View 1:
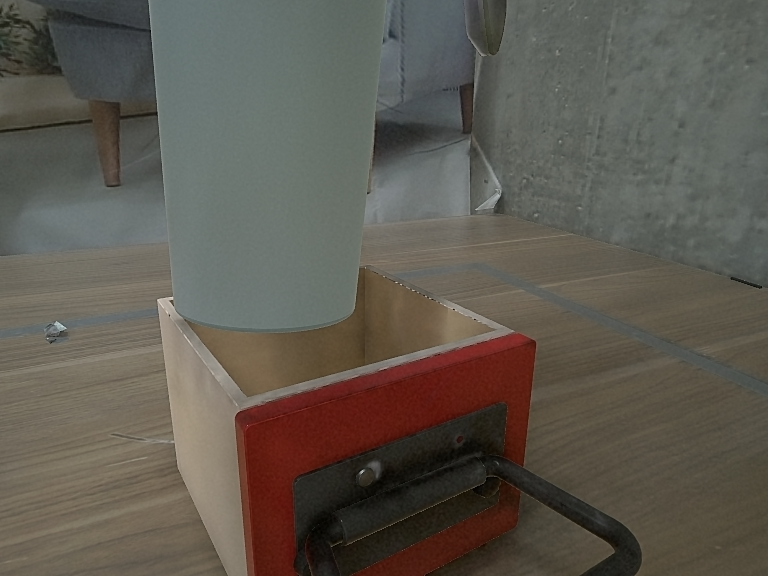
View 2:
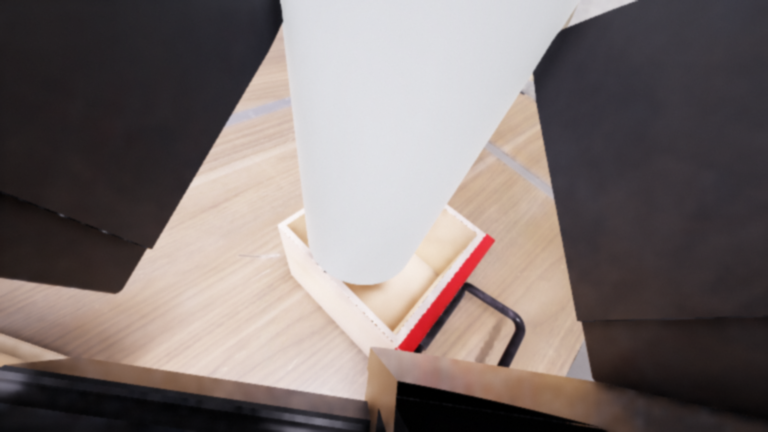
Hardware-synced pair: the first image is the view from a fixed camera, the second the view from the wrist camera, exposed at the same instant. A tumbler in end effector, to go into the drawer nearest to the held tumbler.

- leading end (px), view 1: [267, 307]
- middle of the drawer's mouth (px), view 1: [322, 314]
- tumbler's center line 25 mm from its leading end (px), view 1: [268, 247]
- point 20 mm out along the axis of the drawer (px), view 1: [322, 269]
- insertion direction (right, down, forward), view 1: [-0.02, 0.95, 0.32]
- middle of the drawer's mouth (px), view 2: [388, 230]
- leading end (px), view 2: [361, 237]
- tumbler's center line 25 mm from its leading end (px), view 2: [367, 214]
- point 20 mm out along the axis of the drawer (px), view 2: [393, 215]
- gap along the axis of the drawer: 5.3 mm
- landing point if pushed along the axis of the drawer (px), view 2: [361, 241]
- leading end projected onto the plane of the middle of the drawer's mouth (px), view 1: [267, 319]
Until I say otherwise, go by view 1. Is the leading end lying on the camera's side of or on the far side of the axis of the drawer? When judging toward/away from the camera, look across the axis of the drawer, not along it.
camera's side
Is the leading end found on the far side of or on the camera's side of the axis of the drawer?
camera's side
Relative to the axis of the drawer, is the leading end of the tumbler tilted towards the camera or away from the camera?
towards
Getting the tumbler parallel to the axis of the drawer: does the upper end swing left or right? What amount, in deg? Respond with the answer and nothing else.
left, 3.4 degrees
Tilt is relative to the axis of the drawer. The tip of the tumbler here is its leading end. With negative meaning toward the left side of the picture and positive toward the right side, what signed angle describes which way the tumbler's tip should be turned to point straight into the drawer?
+3.4°
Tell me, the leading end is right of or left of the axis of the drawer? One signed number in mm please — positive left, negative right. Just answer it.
22.9
